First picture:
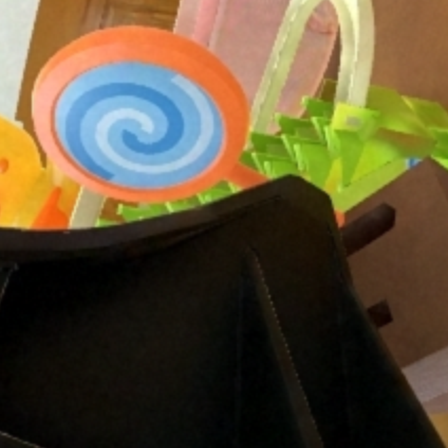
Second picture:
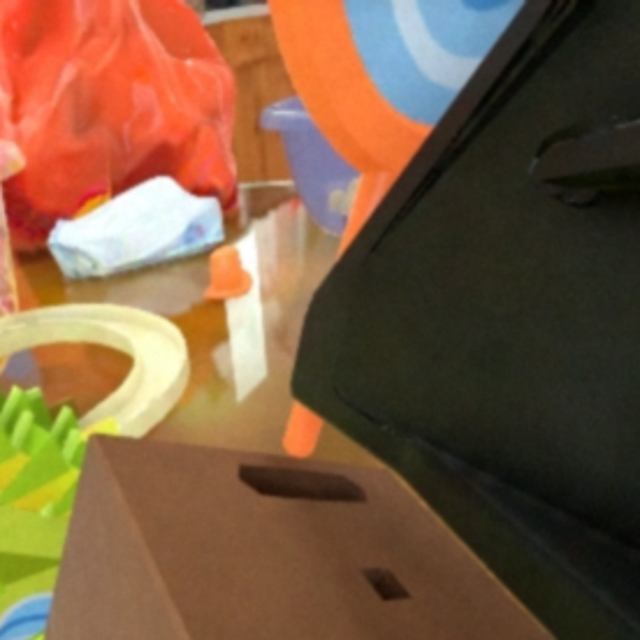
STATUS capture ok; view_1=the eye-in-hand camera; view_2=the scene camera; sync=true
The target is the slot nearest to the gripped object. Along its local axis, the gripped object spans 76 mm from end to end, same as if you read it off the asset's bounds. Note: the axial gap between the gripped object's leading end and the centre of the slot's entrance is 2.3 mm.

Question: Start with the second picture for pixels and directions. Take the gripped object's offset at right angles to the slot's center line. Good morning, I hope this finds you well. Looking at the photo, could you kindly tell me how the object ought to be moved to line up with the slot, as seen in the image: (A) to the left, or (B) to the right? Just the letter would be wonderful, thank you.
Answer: B

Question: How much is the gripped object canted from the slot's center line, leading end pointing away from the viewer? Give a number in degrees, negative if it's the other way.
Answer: -1

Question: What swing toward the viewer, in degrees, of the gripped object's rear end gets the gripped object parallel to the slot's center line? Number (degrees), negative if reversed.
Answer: +1

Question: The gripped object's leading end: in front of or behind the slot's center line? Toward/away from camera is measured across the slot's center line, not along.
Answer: behind

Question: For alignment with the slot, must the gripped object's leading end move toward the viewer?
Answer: yes

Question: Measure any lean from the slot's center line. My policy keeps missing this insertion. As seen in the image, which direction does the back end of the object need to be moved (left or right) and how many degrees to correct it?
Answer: Right, 10 degrees

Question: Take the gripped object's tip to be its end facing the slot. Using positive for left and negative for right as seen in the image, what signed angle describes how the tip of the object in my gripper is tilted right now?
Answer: -10°
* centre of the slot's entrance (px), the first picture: (354, 236)
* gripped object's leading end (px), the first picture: (340, 222)
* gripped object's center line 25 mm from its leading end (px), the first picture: (257, 183)
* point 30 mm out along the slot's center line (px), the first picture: (267, 198)
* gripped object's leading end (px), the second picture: (295, 455)
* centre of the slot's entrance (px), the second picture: (306, 484)
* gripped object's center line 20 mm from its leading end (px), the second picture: (341, 308)
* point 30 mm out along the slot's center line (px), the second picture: (429, 266)
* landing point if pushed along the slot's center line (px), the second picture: (288, 467)
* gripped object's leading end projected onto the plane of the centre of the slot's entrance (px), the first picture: (346, 224)
